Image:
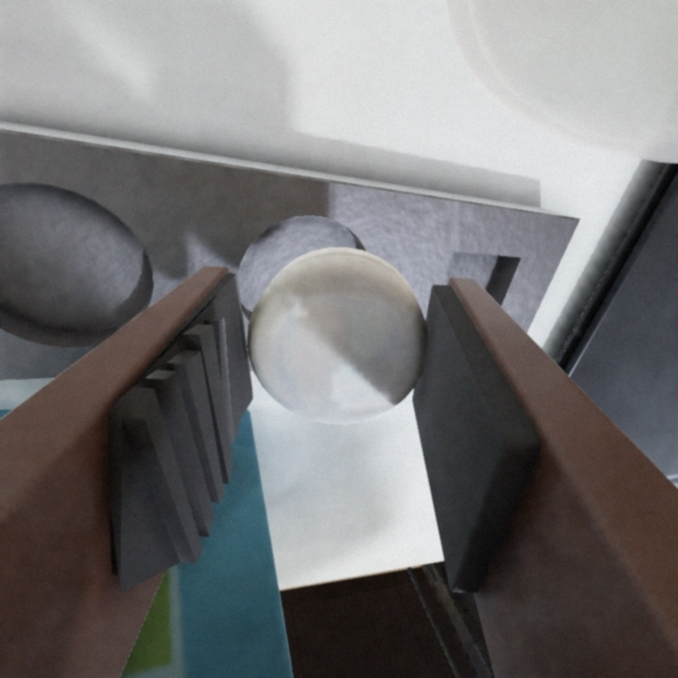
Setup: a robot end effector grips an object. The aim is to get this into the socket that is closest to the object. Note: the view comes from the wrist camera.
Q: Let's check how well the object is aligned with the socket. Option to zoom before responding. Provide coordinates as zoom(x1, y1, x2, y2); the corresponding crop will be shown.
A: zoom(180, 100, 500, 420)
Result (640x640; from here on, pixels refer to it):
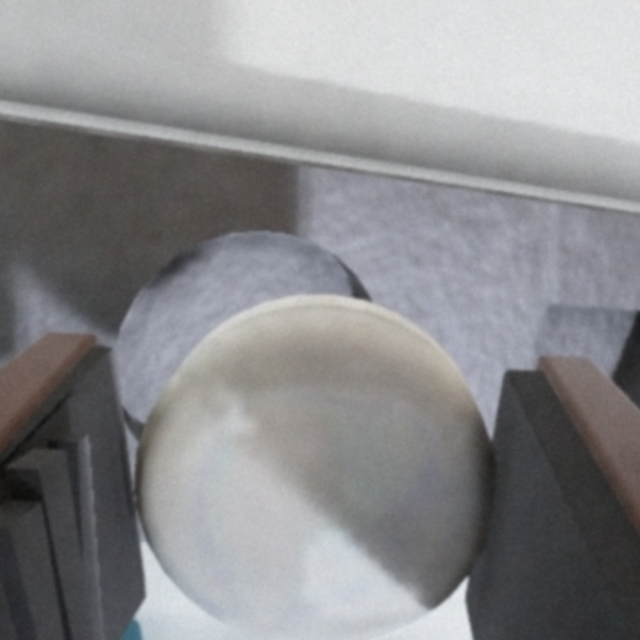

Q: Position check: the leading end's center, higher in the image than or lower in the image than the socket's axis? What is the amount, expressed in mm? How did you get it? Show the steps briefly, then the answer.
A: Leading end at (318, 454), socket at (255, 372)
Gap along the axis ≈ 29.1 mm
Pushed straight in, it lands at (251, 351)
Its miss has a component of 21.5 px up in the image
Scale that way ≈ 7.02 px/mm
Offset = 21.5 / 7.02 = 3.1 mm
Answer: 3.1 mm higher

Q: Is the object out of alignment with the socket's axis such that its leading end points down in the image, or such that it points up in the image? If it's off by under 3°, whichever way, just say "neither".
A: down

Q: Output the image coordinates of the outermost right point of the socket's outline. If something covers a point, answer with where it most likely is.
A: (382, 356)

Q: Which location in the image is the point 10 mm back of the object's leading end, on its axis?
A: (314, 497)

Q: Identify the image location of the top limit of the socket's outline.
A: (248, 231)

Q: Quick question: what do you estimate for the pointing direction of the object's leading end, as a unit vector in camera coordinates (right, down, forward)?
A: [0.03, -0.40, 0.91]

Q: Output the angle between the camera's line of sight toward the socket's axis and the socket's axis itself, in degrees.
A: 26
